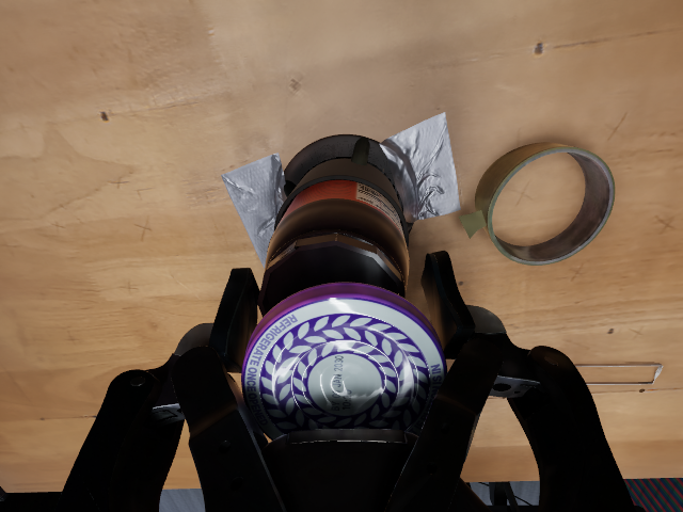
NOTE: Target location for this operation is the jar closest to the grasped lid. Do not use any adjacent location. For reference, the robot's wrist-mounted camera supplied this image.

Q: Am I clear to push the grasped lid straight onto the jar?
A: Not yet. Tilt the grasped lid's tail end 3.1 degrees to the left and 7.8 degrees further from the camera, pivoting on its leading end. Shift the grasped lid 0.71 cm to the left and 0.58 cm nearer to the camera. Then guide it straight on.

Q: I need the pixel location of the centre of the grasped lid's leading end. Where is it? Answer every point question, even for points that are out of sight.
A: [344, 372]

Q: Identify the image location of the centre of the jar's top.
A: [331, 308]

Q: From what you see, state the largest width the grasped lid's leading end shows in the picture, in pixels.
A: 199 px

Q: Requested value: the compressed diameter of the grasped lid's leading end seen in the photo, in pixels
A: 166 px

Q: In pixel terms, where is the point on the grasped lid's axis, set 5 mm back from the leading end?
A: [344, 382]

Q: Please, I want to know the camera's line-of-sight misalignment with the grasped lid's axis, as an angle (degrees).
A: 38.1 degrees

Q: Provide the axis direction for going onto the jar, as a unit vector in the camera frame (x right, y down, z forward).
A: [0.05, -0.44, 0.89]

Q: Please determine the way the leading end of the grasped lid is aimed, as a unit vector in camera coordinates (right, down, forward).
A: [-0.01, -0.32, 0.95]

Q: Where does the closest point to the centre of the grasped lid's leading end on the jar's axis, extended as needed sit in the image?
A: [324, 357]

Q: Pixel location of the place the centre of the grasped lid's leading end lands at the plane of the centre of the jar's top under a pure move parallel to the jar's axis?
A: [347, 322]

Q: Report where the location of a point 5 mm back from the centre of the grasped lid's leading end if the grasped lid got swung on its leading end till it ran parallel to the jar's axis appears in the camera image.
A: [343, 384]
